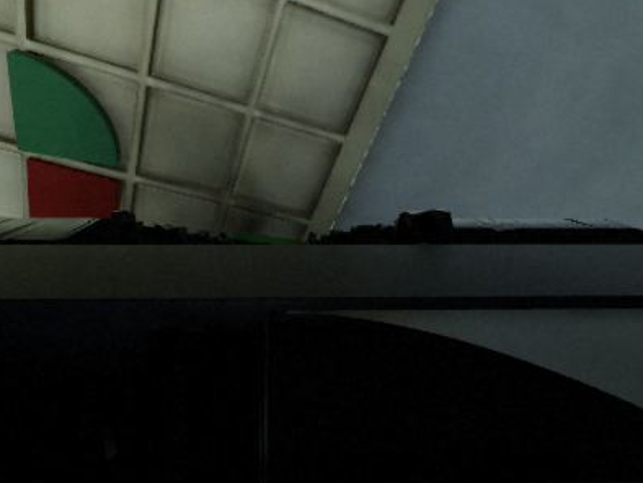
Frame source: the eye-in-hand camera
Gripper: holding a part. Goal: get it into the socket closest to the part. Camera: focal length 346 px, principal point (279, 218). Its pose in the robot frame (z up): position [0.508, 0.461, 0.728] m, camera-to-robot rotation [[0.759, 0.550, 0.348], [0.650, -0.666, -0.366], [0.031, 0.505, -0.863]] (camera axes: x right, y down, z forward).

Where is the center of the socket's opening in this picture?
(257, 249)
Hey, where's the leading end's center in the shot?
(268, 270)
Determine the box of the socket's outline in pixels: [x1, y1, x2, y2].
[210, 205, 308, 286]
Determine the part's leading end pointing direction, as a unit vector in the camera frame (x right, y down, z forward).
[-0.03, -0.50, 0.87]
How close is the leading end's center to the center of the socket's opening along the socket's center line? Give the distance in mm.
13 mm
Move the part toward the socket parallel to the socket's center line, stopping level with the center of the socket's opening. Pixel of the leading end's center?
(268, 246)
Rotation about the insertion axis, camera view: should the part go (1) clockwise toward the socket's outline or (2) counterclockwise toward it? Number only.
1
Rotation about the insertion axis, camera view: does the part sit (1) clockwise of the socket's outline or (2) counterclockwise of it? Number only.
2
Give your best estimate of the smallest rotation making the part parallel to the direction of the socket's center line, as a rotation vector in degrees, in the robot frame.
[0, 1, 0]
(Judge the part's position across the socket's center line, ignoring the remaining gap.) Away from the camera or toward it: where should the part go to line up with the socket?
Away from it
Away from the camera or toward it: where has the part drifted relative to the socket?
Toward it
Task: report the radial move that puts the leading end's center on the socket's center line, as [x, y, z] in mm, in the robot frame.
[-2.1, -3.1, 0.0]
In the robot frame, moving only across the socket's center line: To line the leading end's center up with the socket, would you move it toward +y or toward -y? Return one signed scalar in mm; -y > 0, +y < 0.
3
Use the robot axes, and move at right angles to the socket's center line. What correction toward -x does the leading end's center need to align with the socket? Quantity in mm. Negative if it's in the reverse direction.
2
